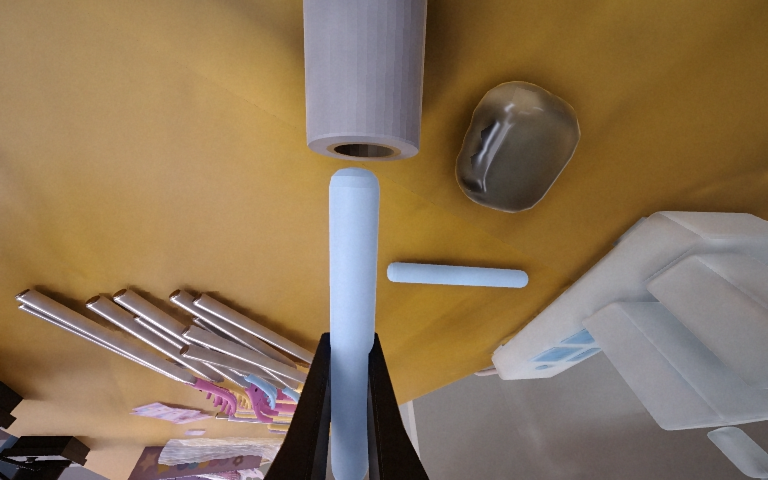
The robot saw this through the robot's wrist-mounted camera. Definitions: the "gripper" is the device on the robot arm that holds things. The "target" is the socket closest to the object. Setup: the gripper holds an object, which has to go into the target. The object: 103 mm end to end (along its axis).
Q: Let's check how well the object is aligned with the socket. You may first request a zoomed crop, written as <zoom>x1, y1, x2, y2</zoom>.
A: <zoom>190, 10, 480, 300</zoom>
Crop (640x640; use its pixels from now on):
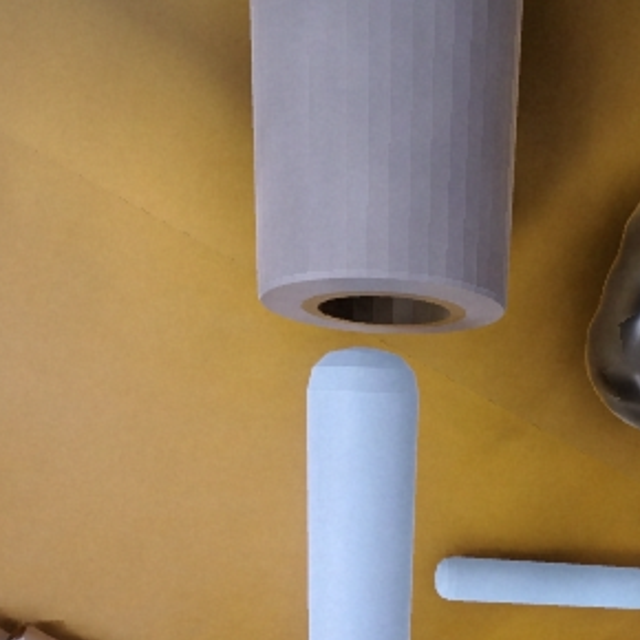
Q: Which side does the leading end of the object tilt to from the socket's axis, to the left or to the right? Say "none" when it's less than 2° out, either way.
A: none
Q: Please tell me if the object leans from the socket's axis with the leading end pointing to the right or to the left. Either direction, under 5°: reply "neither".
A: neither
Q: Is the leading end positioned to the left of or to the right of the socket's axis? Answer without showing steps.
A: Left
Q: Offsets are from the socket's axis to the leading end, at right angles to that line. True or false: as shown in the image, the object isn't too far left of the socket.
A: False
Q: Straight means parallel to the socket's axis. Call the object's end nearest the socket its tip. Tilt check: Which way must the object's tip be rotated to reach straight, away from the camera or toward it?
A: The tip must be rotated 3° away from the camera.
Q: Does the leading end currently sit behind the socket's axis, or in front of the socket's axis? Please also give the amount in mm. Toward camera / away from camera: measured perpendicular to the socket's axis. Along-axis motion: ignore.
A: In front, 0.6 mm
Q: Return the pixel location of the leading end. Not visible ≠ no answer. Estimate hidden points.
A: (364, 348)
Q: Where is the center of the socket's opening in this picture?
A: (384, 312)
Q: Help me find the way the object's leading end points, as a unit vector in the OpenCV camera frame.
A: [0.04, -0.98, -0.20]
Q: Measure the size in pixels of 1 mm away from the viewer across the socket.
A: 1.8
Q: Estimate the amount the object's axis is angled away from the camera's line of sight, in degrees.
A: 84°
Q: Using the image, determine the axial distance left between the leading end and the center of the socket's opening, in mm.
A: 4.4 mm
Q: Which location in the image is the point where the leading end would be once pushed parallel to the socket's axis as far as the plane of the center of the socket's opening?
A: (365, 310)
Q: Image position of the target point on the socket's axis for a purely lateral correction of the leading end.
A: (384, 350)
